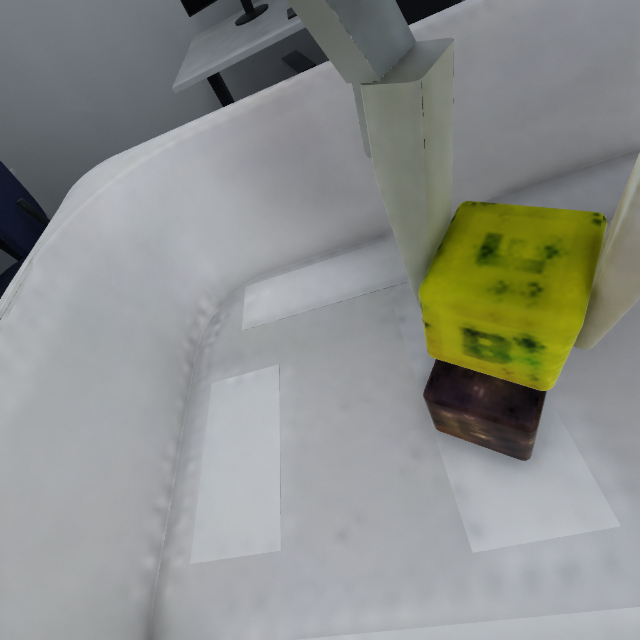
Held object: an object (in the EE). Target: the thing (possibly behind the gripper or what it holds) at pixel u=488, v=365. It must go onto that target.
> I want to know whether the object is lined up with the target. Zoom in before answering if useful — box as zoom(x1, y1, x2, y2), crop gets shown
zoom(300, 210, 620, 530)
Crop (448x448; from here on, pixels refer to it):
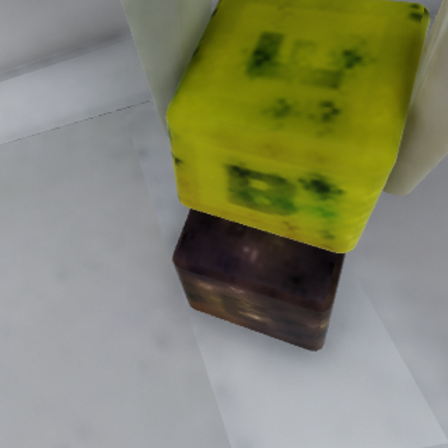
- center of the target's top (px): (263, 217)
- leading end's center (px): (279, 166)
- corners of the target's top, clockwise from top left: (213, 147), (360, 174), (328, 308), (170, 259)
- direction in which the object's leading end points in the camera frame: [0.30, 0.55, 0.78]
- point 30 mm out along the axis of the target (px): (260, 148)
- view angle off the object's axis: 33°
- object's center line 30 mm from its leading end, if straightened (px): (279, 80)
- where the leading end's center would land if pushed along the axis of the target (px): (279, 193)

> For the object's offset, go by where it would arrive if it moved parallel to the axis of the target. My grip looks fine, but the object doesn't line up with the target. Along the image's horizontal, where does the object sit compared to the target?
To the right of it.

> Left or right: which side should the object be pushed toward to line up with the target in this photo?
left

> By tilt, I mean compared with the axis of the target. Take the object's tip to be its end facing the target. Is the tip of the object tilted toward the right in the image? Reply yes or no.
no

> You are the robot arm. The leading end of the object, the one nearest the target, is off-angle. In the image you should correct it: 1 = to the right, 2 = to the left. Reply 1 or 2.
1

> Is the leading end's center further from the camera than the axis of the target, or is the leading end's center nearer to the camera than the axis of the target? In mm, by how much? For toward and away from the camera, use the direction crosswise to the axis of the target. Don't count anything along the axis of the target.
further, 7 mm

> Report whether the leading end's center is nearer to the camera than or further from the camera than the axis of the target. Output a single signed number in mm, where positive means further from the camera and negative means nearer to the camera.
7

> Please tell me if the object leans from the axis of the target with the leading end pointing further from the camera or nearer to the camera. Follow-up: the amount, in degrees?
0°

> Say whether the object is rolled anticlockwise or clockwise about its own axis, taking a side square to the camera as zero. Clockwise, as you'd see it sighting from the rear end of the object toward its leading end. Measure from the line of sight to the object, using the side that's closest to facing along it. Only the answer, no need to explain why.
clockwise
